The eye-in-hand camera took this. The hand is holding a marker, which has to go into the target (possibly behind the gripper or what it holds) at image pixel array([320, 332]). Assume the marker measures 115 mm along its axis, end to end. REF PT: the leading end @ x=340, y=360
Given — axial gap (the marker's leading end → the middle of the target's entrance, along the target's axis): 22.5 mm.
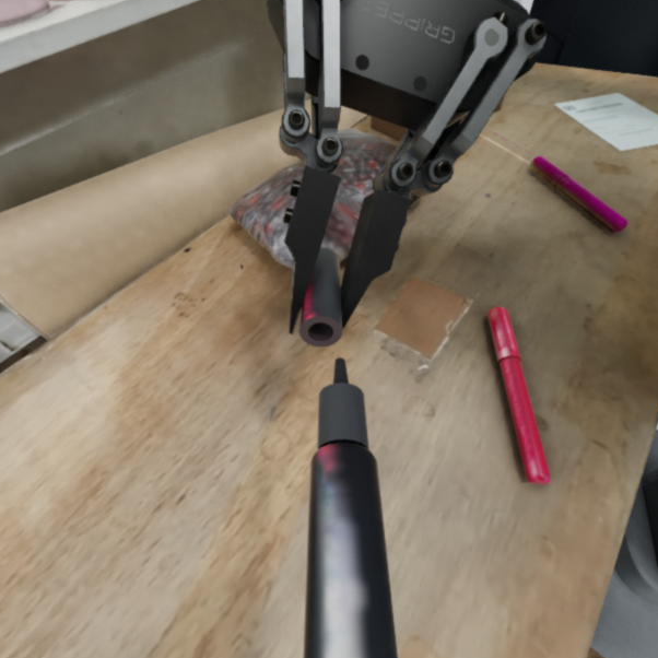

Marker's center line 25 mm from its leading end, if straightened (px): x=342, y=442
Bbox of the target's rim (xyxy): [308, 322, 333, 341]
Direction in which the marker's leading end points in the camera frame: [0.03, -0.66, 0.75]
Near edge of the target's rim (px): x=320, y=322
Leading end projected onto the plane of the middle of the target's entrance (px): x=338, y=309

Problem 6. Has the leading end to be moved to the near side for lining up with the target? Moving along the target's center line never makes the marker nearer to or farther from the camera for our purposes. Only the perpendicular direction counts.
No

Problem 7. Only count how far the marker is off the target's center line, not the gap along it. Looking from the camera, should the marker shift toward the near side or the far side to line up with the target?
Far side
